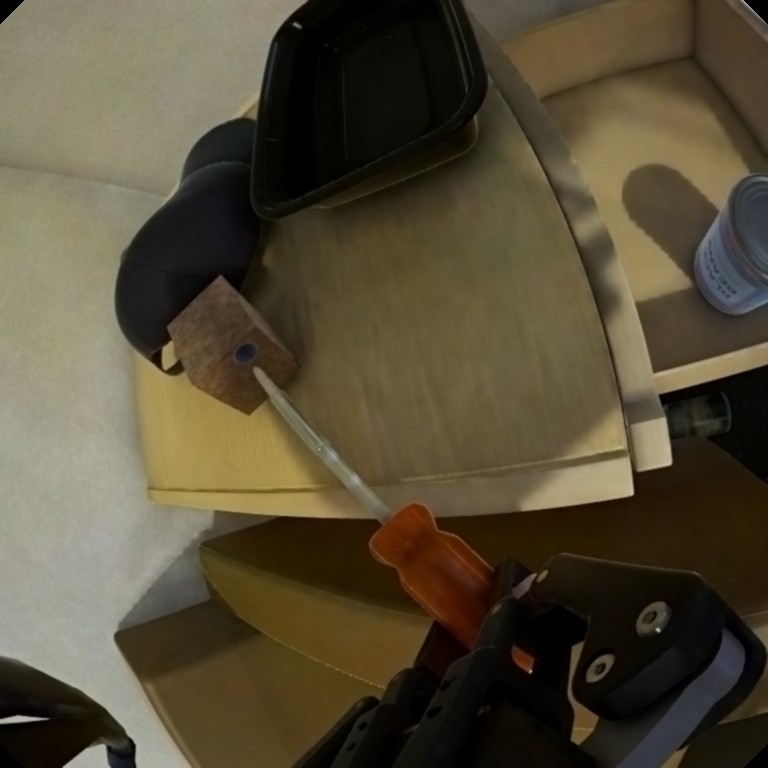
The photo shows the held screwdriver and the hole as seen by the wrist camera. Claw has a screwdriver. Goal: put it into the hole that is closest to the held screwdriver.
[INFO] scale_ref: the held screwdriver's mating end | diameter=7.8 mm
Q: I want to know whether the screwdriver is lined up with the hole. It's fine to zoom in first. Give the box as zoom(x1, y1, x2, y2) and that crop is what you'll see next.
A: zoom(200, 310, 300, 410)
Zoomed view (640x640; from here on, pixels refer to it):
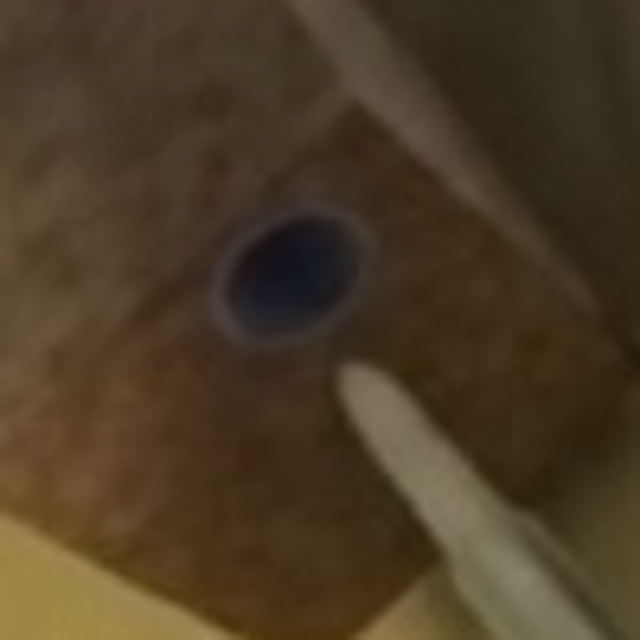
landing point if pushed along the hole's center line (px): [267, 245]
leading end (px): [346, 369]

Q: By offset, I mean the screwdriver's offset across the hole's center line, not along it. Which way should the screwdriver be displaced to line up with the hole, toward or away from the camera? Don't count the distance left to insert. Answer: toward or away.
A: away
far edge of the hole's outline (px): [322, 322]
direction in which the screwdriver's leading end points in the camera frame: [-0.68, -0.63, 0.37]
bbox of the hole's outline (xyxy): [223, 215, 364, 339]
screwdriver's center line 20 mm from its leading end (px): [481, 534]
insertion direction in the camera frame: [-0.62, -0.67, 0.42]

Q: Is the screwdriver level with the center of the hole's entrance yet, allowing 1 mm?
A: no
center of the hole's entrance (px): [294, 278]
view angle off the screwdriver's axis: 52°
